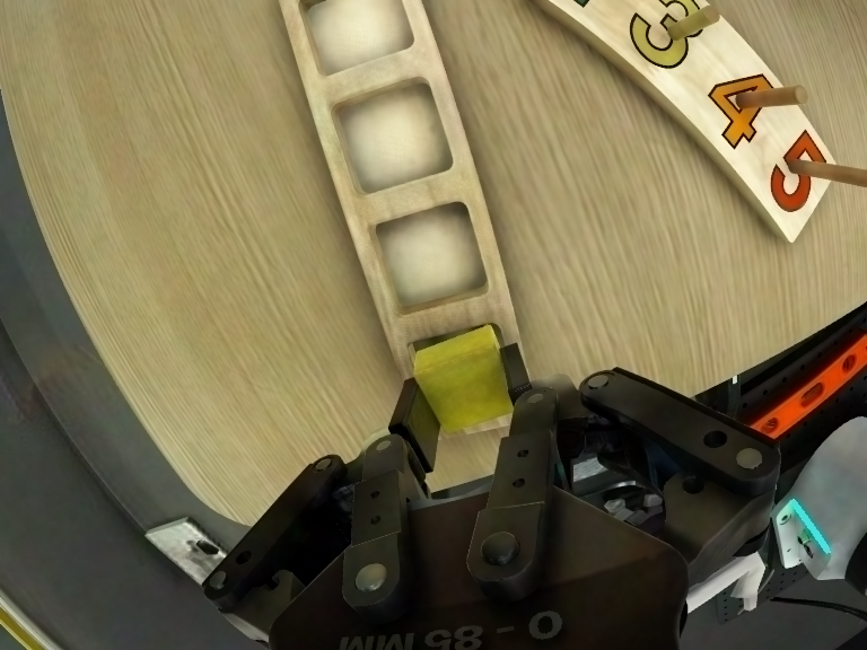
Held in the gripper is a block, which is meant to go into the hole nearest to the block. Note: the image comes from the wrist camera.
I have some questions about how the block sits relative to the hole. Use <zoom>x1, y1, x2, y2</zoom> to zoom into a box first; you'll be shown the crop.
<zoom>380, 250, 630, 500</zoom>
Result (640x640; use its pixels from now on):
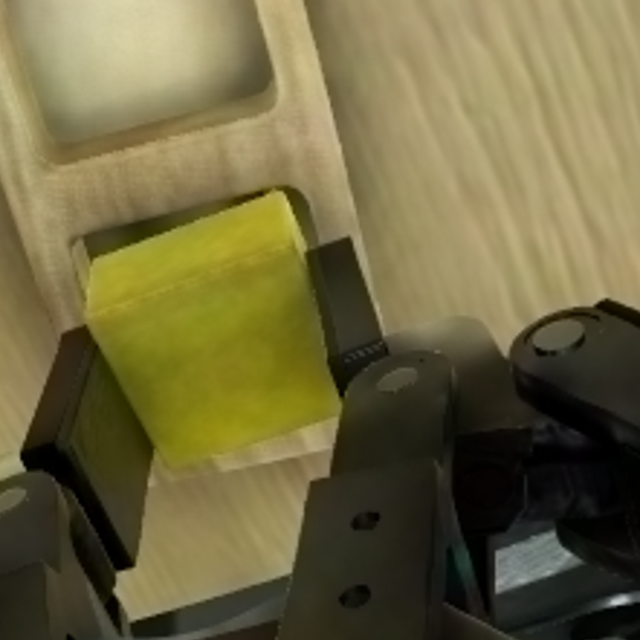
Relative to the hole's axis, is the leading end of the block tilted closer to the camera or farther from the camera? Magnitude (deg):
6 degrees closer
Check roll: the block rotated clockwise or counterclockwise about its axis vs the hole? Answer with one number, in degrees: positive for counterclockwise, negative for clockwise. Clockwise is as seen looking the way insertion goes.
8
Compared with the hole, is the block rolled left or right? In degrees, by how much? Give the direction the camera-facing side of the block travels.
8 degrees left
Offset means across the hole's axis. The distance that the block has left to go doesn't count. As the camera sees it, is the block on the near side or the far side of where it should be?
the near side
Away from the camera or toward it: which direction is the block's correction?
Away from the camera.
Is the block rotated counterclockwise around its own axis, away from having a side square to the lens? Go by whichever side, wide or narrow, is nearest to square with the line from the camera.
yes
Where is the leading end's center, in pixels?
[222, 302]
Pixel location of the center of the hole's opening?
[214, 314]
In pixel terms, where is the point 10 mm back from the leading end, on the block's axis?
[224, 338]
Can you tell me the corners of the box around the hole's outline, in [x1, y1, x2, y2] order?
[65, 179, 353, 434]
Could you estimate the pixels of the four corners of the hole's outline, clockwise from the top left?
[65, 238], [305, 179], [353, 385], [131, 434]
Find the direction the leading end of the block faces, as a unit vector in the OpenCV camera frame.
[0.03, -0.44, 0.90]
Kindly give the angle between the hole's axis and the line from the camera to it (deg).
27
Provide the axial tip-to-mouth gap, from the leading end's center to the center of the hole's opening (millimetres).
10
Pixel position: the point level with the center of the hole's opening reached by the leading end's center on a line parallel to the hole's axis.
[221, 277]
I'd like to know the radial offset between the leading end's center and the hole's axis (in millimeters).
7
